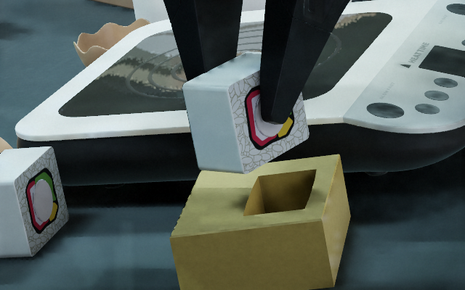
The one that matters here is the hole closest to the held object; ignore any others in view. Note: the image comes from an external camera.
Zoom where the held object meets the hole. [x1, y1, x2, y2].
[180, 40, 410, 270]
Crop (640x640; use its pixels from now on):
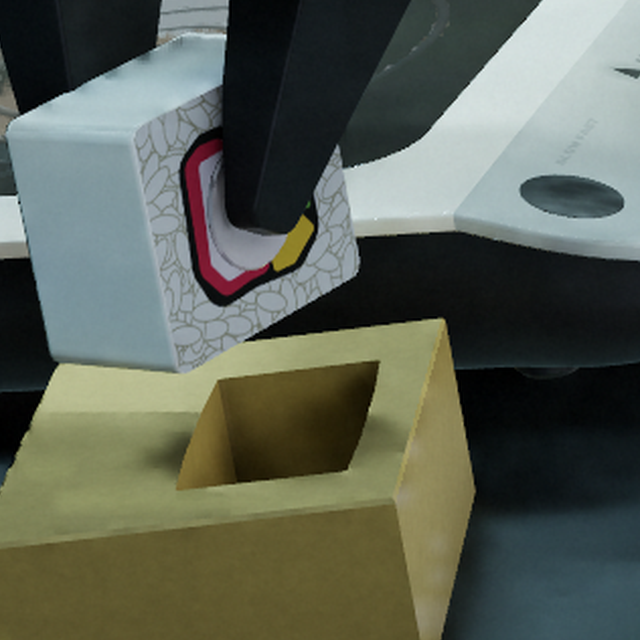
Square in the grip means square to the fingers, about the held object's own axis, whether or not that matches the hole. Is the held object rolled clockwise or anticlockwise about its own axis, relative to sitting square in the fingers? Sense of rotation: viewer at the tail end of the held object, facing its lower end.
clockwise
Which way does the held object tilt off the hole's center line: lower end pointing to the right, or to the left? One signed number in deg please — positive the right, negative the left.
0.1
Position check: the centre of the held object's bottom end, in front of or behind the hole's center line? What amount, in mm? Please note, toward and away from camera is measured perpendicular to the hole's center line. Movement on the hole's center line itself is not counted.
behind, 0.4 mm
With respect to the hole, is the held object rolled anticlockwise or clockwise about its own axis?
clockwise
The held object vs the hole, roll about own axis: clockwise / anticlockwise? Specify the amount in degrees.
clockwise, 30.3°
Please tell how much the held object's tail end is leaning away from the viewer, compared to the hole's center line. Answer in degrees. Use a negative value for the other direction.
1.0
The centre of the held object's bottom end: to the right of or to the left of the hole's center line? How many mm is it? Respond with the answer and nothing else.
left, 6.2 mm
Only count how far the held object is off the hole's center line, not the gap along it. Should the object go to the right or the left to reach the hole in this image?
The right
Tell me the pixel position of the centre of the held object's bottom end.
(208, 320)
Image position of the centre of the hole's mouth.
(280, 423)
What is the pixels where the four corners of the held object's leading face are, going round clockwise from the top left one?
(51, 367), (235, 264), (362, 273), (180, 379)
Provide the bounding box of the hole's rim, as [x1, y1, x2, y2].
[170, 359, 384, 491]
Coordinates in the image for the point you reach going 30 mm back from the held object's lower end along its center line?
(163, 84)
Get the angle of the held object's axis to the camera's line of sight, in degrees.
72.1°
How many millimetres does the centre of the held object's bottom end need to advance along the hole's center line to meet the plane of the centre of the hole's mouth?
14.7 mm
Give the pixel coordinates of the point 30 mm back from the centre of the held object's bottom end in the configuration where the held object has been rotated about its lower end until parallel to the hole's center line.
(163, 85)
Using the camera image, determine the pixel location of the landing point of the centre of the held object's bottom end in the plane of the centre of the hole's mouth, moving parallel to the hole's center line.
(230, 432)
